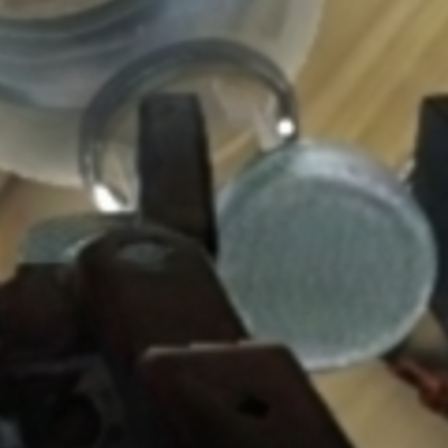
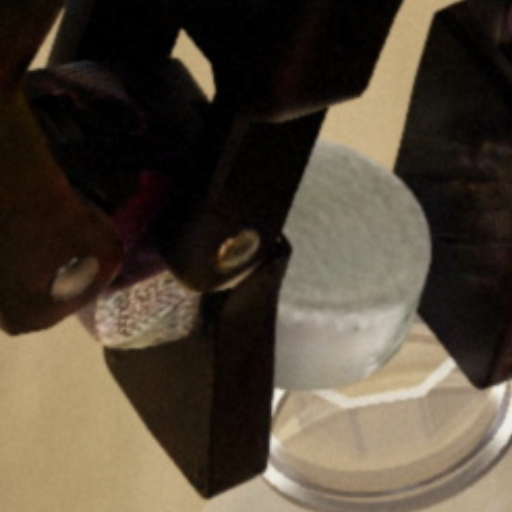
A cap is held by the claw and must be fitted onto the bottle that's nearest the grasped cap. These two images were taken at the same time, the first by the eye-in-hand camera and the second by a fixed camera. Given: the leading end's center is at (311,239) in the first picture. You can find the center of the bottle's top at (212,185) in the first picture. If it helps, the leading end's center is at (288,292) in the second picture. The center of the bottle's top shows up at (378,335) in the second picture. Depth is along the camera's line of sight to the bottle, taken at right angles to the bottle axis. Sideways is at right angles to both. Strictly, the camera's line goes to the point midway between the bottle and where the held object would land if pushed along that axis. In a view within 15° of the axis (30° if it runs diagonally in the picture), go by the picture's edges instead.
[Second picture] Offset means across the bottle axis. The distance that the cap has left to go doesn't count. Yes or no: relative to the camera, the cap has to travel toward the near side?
No
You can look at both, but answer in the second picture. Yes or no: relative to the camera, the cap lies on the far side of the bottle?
No
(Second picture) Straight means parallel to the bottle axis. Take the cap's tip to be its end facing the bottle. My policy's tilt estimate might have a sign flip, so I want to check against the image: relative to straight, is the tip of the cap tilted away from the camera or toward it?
The tip is tilted away from the camera.
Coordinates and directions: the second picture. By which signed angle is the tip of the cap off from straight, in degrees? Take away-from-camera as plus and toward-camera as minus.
+9.4°
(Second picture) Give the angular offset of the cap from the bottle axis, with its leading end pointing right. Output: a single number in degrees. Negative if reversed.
-15.5
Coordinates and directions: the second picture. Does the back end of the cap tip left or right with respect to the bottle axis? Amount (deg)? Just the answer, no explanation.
right, 15.5 degrees
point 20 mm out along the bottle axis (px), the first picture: (266,295)
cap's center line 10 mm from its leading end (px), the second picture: (298,229)
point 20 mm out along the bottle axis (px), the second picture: (344,196)
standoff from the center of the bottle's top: 11.9 mm
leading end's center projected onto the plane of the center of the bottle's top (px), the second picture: (309,374)
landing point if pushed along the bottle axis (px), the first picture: (278,177)
